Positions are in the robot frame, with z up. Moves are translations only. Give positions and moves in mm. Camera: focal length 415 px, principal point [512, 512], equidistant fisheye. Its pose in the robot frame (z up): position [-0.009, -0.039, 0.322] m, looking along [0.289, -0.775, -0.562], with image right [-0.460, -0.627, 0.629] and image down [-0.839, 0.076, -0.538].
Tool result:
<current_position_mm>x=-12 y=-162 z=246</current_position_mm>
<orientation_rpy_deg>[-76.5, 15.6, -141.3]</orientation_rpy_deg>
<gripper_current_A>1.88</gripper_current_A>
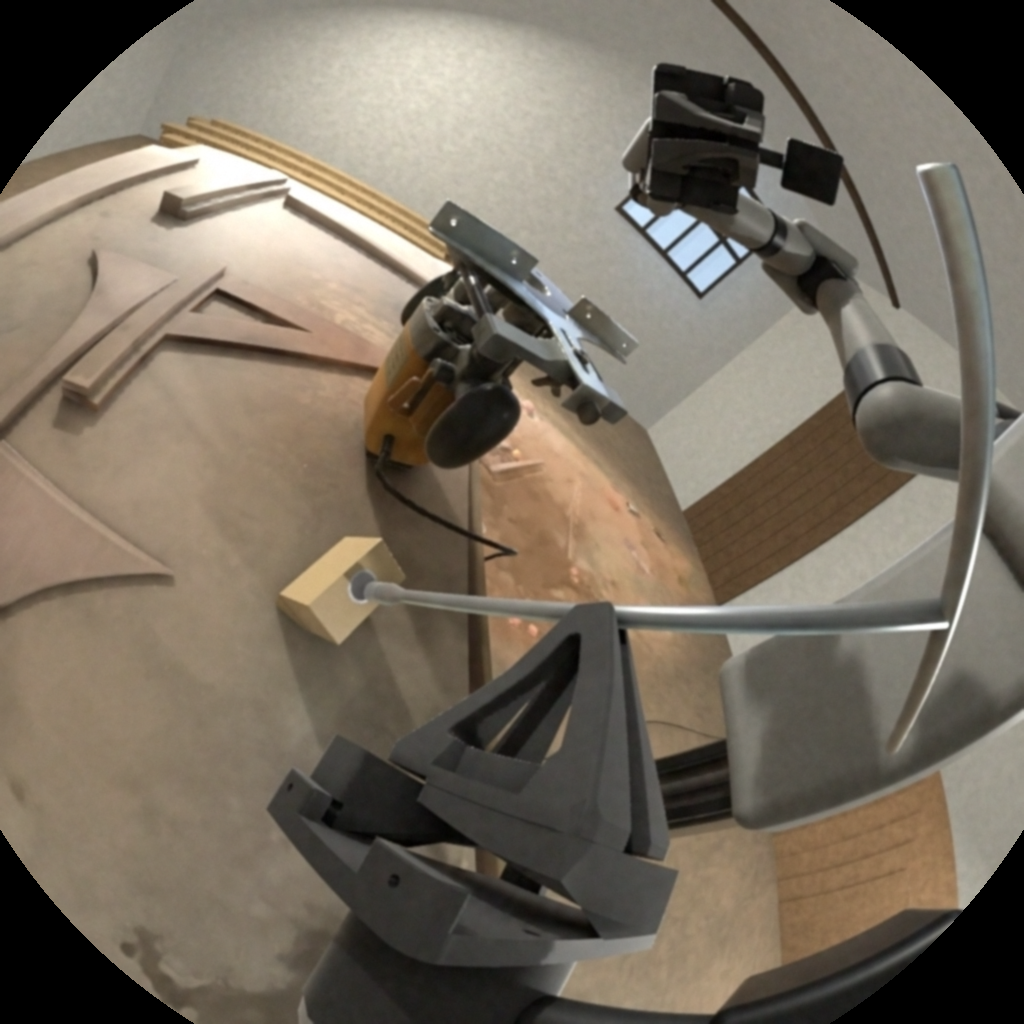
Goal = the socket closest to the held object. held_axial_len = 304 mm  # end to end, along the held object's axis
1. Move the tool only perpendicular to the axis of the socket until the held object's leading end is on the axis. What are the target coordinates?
x=-8 y=-156 z=248
